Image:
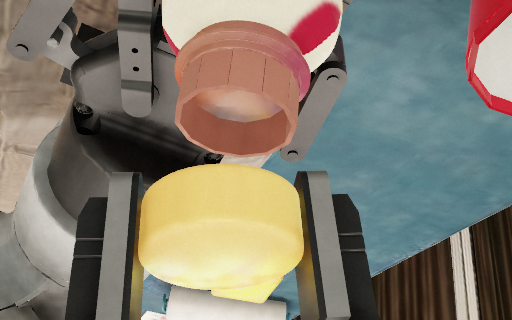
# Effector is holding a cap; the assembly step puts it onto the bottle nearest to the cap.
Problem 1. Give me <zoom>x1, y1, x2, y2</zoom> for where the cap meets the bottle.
<zoom>100, 20, 360, 280</zoom>
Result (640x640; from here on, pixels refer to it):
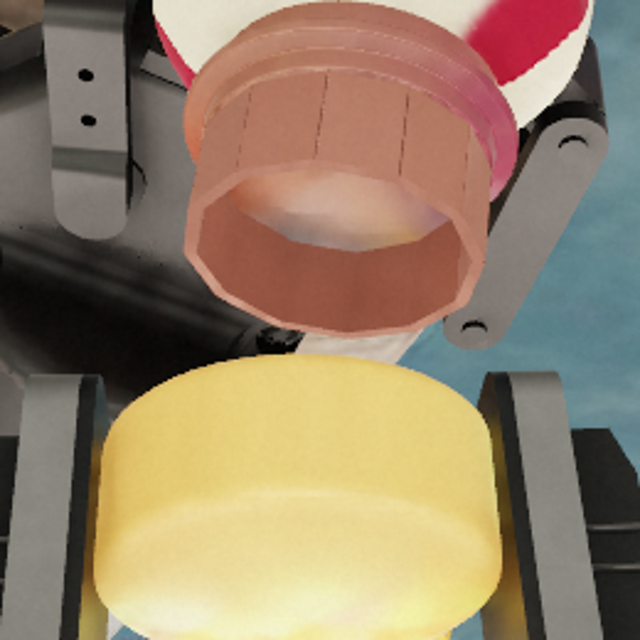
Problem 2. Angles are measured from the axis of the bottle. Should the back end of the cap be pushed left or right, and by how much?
Left, 9°
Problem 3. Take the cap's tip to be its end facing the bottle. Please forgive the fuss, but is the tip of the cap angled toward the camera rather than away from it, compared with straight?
No
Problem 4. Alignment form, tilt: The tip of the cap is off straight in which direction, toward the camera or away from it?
The tip is off straight by 2° away from the camera.
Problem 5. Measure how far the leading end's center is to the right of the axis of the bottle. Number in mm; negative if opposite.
-0.2
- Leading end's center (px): (301, 443)
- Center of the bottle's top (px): (332, 259)
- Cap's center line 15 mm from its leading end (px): (304, 581)
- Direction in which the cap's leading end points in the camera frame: [-0.06, -0.84, 0.55]
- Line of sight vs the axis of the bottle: 55°
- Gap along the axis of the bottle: 23.1 mm
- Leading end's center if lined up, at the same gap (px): (303, 445)
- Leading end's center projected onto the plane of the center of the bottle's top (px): (330, 257)
